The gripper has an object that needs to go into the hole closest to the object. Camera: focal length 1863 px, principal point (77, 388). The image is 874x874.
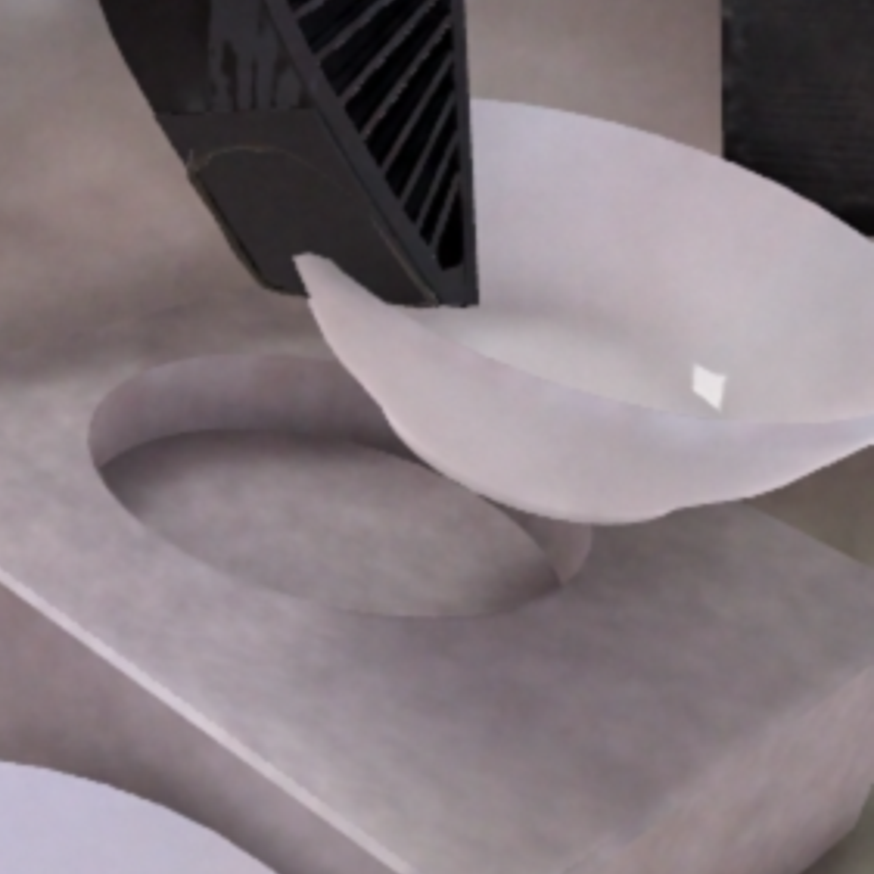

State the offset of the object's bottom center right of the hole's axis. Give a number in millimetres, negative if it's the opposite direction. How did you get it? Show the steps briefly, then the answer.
Bottom at (536, 427), hole at (338, 470)
Gap along the axis ≈ 9.0 mm
Pushed straight in, it lands at (516, 496)
Its miss has a component of 178.6 px right
Scale that way ≈ 9.0 px/mm
Offset = 178.6 / 9.0 = 19.8 mm
So: 19.8

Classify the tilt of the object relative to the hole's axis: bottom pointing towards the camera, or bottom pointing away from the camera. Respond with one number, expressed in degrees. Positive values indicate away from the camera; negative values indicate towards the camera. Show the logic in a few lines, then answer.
If it were straight, the object would be seen about 65° from end-on
It's seen about 61° from end-on
Its rear end leans 65 - 61 = 4° towards the camera, so its bottom points away from the camera
So: 4

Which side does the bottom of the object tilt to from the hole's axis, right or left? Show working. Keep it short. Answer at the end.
Bottom at (536, 427)
20 mm back along its center line: (592, 271)
If it were straight, that would be at (584, 264)
The difference has a component of 9.0 px right
At about 9.71 px/mm, that's 9.0 / 9.71 = 0.9 mm
Its rear end leans asin(0.9 / 20) = 3° that way, so its bottom points left
So: left

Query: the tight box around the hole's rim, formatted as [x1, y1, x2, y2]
[88, 354, 590, 616]

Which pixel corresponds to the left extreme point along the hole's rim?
(97, 405)

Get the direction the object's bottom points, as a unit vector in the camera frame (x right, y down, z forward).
[-0.17, 0.84, 0.52]

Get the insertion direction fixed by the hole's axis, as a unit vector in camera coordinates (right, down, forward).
[-0.14, 0.88, 0.45]
